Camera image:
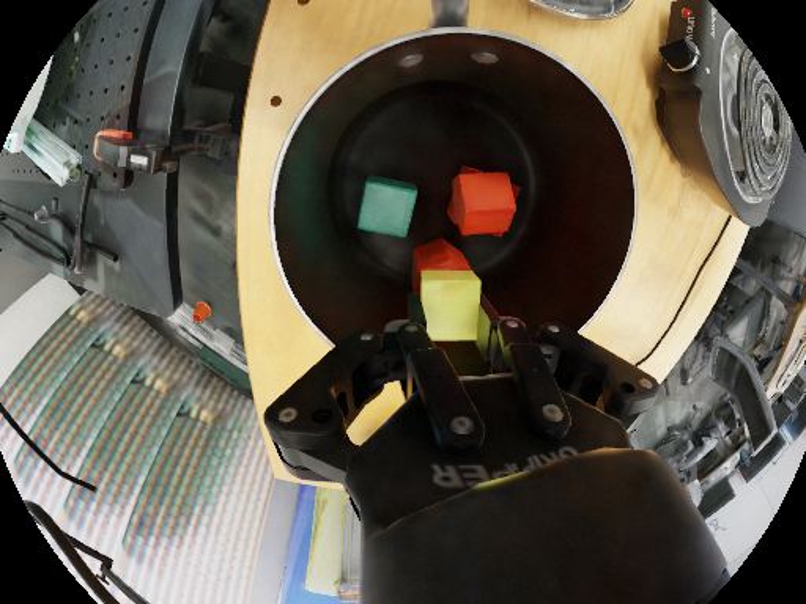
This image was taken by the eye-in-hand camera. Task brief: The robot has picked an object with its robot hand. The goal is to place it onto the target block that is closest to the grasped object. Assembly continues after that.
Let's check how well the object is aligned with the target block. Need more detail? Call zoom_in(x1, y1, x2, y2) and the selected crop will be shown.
zoom_in(350, 200, 510, 360)
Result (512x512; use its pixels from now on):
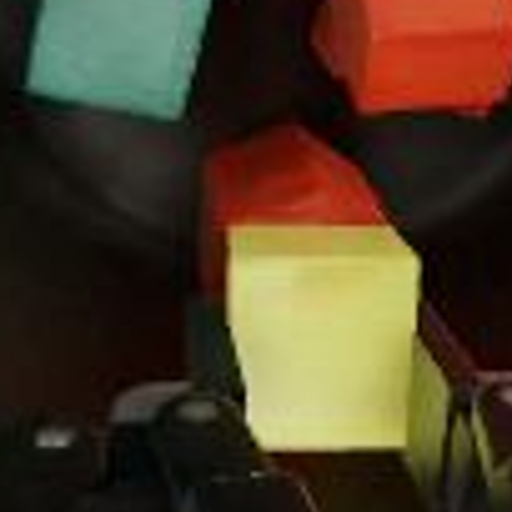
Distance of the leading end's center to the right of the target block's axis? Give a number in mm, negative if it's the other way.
-0.5
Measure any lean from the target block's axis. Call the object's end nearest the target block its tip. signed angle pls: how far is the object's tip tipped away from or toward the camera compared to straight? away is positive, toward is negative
+16°
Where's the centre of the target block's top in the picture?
(304, 286)
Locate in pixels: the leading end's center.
(308, 309)
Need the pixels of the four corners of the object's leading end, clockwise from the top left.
(227, 223), (391, 224), (383, 391), (228, 391)
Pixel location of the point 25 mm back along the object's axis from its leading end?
(320, 351)
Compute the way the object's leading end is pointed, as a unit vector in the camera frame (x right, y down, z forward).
[0.06, -0.29, 0.96]
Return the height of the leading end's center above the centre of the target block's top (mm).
13.1 mm
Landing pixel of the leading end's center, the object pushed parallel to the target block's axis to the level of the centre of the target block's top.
(298, 275)
